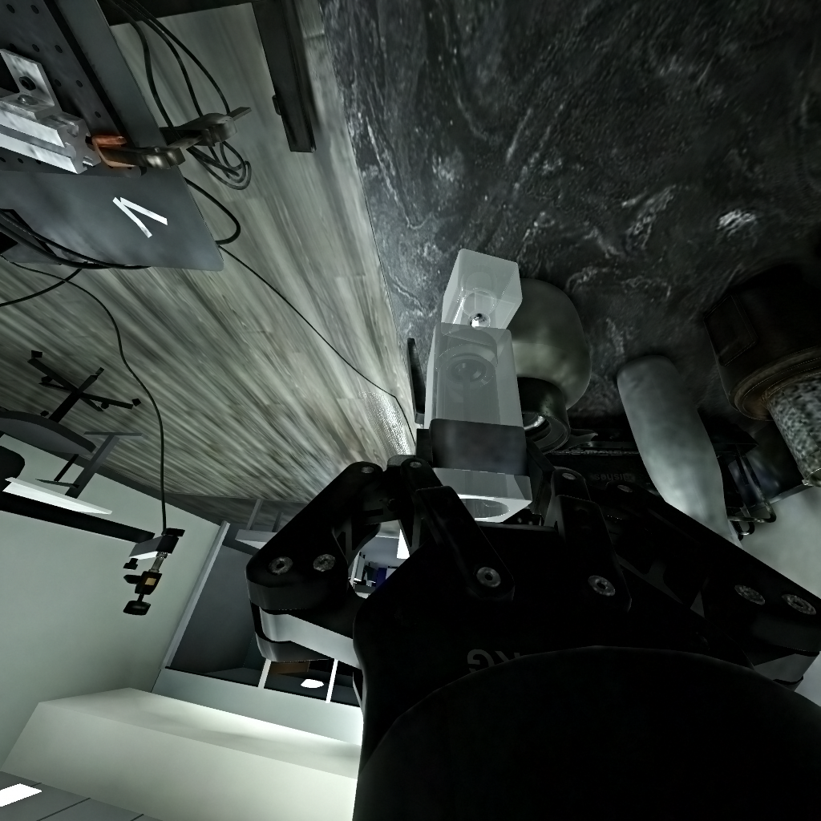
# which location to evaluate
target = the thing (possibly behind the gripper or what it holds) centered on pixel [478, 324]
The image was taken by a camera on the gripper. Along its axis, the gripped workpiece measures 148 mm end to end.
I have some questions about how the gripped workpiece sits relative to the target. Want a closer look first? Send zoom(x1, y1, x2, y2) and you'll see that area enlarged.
zoom(440, 280, 550, 390)
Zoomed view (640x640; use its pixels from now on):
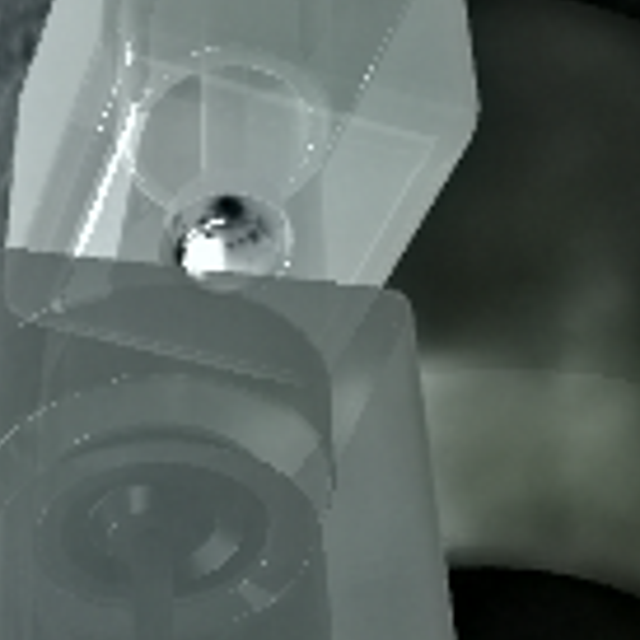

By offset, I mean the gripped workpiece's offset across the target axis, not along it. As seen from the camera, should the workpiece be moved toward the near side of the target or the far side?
far

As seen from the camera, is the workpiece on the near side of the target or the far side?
near

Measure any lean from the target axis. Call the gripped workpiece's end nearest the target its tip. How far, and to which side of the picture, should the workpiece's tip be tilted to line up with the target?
2° to the right
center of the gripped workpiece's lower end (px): (147, 414)
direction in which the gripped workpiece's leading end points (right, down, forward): [0.07, -0.85, 0.52]
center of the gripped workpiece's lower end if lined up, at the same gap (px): (227, 426)
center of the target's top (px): (226, 262)
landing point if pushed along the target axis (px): (151, 251)
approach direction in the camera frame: [0.12, -0.82, 0.56]

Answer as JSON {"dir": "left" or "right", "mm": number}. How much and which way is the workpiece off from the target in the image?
{"dir": "left", "mm": 9}

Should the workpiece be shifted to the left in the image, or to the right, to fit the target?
It should be shifted to the right.

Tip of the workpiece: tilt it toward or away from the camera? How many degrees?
Away, 3°

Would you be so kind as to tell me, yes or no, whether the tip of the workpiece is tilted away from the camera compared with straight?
No
